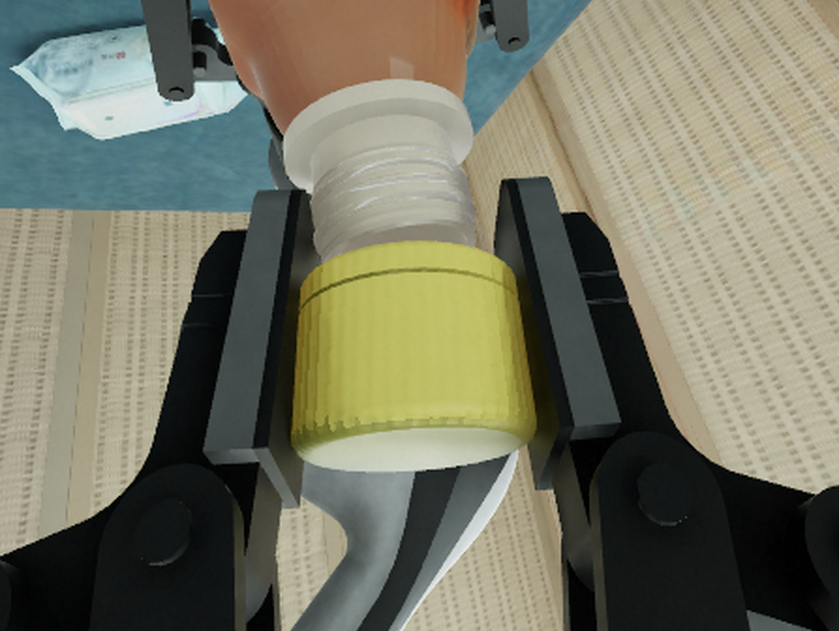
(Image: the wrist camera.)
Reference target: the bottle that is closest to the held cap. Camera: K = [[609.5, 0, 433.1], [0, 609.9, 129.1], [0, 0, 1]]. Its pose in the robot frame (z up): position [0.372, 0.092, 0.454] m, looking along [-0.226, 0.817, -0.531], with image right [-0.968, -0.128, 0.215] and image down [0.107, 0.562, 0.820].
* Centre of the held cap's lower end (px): x=409, y=288
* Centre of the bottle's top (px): x=401, y=255
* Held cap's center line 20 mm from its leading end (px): x=415, y=439
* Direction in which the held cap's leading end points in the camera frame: [-0.07, -0.79, 0.61]
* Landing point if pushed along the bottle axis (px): x=399, y=240
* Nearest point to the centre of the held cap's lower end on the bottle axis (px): x=410, y=300
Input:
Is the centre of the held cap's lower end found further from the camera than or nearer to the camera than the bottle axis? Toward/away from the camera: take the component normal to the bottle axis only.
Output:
Nearer
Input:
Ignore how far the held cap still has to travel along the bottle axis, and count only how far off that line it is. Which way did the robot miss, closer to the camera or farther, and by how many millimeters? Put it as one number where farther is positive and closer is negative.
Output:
-5.8 mm
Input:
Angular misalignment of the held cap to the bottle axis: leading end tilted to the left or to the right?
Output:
Right
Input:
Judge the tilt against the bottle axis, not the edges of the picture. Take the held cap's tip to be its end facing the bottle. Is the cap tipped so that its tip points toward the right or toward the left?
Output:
Its tip points toward the right.
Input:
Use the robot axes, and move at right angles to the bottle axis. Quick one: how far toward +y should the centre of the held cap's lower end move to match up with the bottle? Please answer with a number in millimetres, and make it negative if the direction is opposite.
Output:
5.8
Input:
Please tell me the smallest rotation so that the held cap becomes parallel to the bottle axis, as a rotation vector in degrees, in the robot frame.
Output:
[-4, -9, 0]
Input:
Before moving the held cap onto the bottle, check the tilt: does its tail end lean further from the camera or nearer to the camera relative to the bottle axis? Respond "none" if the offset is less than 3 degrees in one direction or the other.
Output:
Nearer
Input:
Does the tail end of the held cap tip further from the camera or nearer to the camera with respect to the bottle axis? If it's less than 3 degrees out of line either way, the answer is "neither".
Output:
Nearer
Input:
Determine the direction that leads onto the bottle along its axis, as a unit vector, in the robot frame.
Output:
[0.00, 0.00, -1.00]
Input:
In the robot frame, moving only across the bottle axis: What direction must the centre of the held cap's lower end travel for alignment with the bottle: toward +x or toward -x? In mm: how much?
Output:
-x, 0.8 mm
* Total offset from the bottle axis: 5.8 mm
